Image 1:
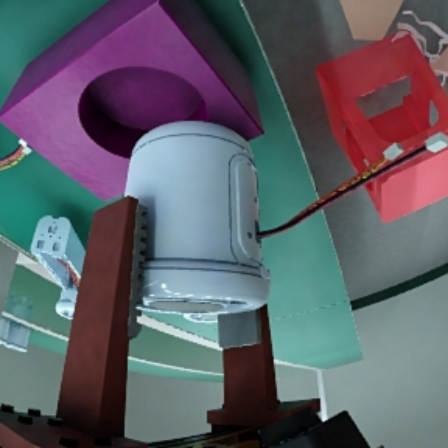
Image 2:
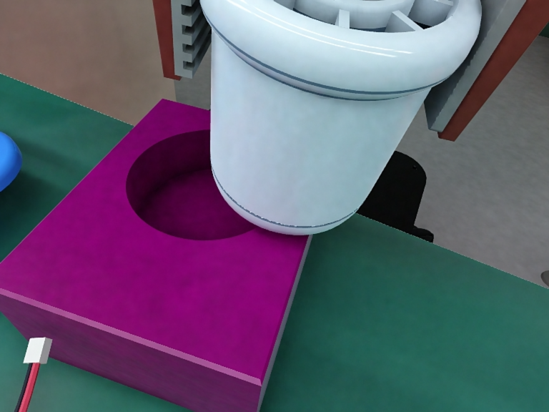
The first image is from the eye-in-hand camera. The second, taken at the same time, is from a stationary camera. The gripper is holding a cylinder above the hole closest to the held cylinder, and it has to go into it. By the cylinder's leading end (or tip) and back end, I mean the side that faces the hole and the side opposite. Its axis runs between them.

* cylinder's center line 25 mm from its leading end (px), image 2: (305, 115)
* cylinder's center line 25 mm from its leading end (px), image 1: (190, 207)
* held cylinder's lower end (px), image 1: (192, 153)
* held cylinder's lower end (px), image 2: (289, 173)
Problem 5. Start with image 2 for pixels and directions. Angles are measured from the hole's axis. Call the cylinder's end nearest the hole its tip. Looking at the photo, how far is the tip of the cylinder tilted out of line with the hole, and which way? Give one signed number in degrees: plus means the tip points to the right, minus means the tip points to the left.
-3.2°
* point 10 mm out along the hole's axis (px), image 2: (208, 153)
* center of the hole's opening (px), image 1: (142, 119)
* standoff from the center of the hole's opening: 4 mm
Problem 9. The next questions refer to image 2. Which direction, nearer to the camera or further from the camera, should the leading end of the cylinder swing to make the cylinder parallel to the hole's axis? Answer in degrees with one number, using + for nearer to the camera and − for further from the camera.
8.3
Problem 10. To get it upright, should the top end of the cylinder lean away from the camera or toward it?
away
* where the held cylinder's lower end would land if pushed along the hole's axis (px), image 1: (192, 146)
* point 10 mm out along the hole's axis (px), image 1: (139, 137)
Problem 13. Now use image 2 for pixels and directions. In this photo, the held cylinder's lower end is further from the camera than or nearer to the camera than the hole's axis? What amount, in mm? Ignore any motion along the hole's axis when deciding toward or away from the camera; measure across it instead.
0 mm
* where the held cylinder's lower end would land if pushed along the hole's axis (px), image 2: (287, 182)
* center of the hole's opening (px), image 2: (209, 177)
